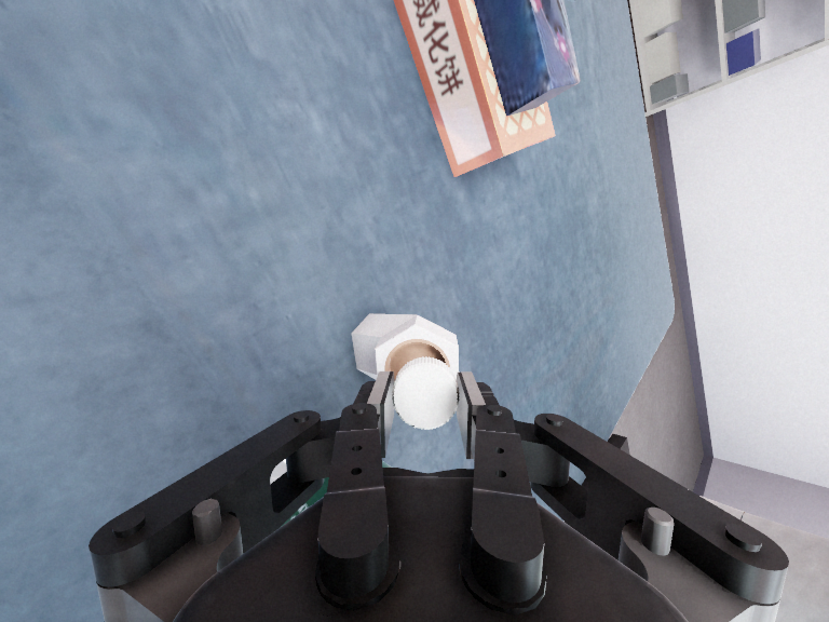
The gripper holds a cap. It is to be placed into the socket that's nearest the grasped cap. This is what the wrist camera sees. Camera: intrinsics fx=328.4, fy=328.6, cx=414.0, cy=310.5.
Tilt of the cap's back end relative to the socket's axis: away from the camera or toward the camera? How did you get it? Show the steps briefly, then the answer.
Leading end at (425, 388)
10 mm back along its center line: (425, 394)
If it were straight, that would be at (425, 397)
The difference has a component of 3.5 px toward the camera
At about 2.01 px/mm, that's 3.5 / 2.01 = 1.7 mm
Its back end leans asin(1.7 / 10) = 10° that way, so its leading end points away from the camera
Answer: Toward
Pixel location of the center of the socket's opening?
(417, 370)
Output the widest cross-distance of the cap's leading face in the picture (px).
64 px
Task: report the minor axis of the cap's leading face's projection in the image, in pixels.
62 px
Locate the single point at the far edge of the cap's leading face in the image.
(422, 419)
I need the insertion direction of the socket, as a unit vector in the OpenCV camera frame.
[0.06, -0.21, 0.98]
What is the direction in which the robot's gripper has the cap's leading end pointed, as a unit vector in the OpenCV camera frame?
[0.04, -0.04, 1.00]
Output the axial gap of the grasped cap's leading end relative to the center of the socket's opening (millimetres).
23.4 mm
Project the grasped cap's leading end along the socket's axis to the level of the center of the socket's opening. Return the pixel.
(427, 369)
